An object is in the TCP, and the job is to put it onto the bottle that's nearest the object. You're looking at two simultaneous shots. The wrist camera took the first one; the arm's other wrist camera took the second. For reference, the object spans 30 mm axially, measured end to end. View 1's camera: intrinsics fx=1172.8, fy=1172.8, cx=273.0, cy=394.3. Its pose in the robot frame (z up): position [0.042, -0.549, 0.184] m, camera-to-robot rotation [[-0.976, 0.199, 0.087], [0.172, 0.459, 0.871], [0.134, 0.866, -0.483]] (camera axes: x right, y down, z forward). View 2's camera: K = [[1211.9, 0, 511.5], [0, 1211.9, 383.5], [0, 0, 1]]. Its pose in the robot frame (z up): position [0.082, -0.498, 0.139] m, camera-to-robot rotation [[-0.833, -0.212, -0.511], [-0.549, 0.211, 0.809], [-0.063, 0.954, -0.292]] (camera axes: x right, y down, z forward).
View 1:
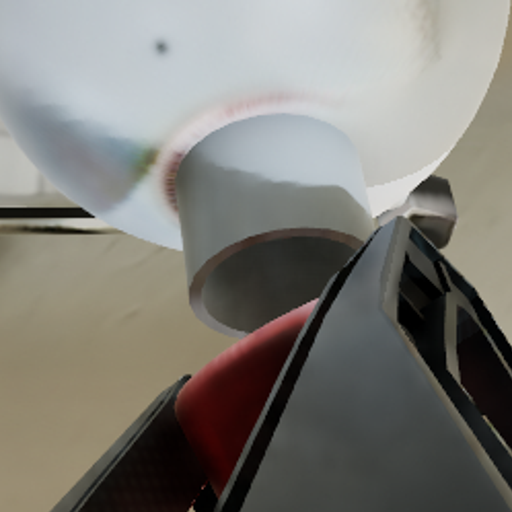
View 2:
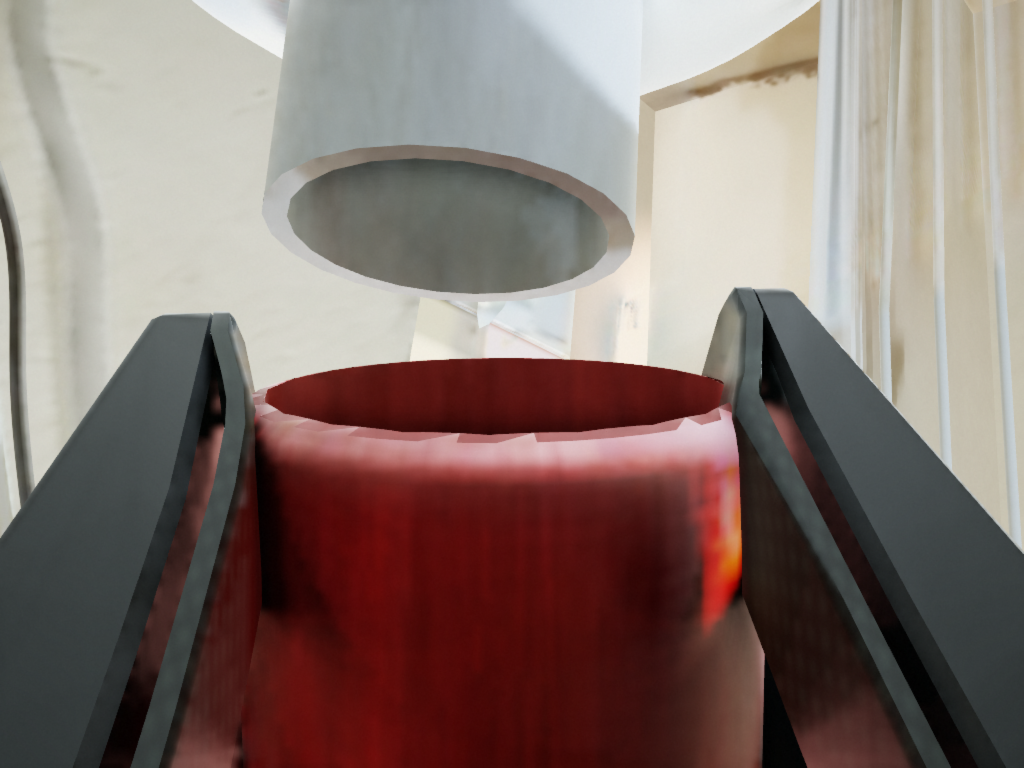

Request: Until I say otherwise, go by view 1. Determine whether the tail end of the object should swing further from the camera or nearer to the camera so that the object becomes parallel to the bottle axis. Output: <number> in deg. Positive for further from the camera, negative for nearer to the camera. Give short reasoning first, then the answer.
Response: If it were straight, the object would be seen about 59° from end-on
It's seen about 78° from end-on
Its tail end leans 78 - 59 = 19° further from the camera, so its leading end points nearer to the camera
Answer: -19

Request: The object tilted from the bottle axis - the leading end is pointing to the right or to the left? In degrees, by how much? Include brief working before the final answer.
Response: Leading end at x=289, y=340
10 mm back along its center line: x=335, y=424
If it were straight, that would be at x=303, y=425
The difference has a component of 31.7 px to the right
At about 9.9 px/mm, that's 31.7 / 9.9 = 3.2 mm
Its tail end leans asin(3.2 / 10) = 19° that way, so its leading end points to the left
Answer: 19 deg left

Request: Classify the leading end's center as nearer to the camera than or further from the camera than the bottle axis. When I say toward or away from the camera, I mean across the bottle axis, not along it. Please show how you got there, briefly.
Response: View 1: leading end at x=289, y=340, bottle at x=286, y=288
View 2: leading end at x=499, y=387, bottle at x=448, y=235
Let g be the gap along the axis, d the offset away from view 1's camera, and s the offset to the right in view 1
s ≈ -0.6 mm
In view 1 it looks 5.3 mm out along the axis: 0.83 g + 0.56 d = 5.3
In view 2 it looks 3.4 mm across the axis (right is positive): -0.54 d + 0.84 s = 3.4
Solving: g = 11.3 mm, d = -7.2 mm
Answer: nearer

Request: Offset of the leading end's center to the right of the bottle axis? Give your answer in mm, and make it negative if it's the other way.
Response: -0.6
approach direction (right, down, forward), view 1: [-0.13, -0.87, 0.48]
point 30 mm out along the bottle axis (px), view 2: x=404, y=750
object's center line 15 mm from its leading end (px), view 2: x=501, y=655
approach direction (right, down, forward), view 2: [0.06, -0.95, 0.29]
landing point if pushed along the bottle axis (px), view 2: x=512, y=194
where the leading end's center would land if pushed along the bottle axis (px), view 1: x=275, y=253
